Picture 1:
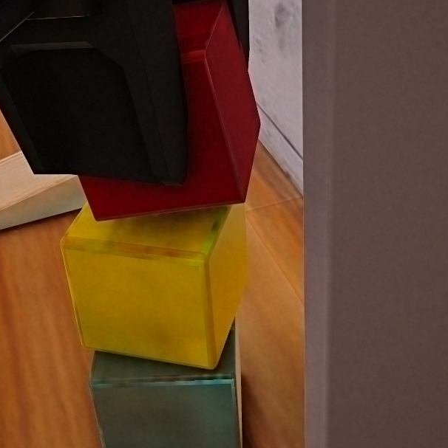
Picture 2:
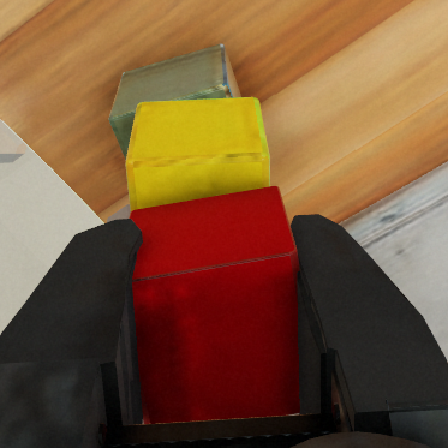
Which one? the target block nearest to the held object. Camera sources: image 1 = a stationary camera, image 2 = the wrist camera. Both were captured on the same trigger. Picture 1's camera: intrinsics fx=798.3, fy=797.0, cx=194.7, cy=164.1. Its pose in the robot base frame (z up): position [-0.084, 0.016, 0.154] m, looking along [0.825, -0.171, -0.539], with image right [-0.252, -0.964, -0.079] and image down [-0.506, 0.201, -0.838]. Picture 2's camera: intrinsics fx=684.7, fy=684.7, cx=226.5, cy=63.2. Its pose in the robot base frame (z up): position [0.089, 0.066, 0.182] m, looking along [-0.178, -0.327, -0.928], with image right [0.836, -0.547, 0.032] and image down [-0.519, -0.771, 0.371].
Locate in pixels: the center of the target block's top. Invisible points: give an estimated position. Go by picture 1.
(155, 203)
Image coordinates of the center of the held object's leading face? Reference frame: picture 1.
(183, 171)
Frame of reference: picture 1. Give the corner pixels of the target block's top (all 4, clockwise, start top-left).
(113, 158), (245, 170), (206, 259), (56, 240)
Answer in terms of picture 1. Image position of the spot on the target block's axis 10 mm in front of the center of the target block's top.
(149, 160)
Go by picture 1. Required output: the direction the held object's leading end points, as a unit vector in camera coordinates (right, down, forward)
[0.26, 0.84, 0.47]
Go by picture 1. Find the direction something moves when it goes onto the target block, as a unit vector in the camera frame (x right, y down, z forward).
[0.08, 0.84, 0.54]
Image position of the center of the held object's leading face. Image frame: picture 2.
(216, 262)
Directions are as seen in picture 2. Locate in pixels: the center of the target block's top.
(201, 220)
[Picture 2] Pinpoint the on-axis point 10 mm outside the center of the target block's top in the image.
(201, 251)
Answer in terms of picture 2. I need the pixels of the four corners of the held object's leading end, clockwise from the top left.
(129, 209), (278, 184), (299, 312), (156, 337)
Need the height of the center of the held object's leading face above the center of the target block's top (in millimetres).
6.4 mm
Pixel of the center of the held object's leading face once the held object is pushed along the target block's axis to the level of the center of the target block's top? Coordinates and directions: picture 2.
(215, 242)
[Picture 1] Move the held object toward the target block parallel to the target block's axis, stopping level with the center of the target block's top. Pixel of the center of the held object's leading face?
(186, 198)
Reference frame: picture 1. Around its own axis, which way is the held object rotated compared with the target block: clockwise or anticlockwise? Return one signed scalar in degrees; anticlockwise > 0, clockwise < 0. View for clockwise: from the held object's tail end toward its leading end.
7
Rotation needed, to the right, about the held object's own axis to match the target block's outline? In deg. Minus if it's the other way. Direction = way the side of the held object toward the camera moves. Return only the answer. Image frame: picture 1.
-7
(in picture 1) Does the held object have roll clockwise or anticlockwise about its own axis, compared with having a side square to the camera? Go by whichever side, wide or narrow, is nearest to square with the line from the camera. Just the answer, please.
clockwise
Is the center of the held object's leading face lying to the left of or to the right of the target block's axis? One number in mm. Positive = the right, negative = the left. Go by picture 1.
6.2
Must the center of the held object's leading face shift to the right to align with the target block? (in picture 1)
no
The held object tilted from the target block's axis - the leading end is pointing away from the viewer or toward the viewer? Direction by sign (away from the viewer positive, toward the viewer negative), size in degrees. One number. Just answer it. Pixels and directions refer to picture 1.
-4
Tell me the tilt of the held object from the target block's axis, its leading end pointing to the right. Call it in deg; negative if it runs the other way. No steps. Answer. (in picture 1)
10
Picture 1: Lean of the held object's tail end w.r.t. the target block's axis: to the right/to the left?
left
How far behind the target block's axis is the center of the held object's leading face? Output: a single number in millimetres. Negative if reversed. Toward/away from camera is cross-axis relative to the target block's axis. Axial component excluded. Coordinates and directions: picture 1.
0.5
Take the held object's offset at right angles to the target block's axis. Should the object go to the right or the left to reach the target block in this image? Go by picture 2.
The left
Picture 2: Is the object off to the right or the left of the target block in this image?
The right
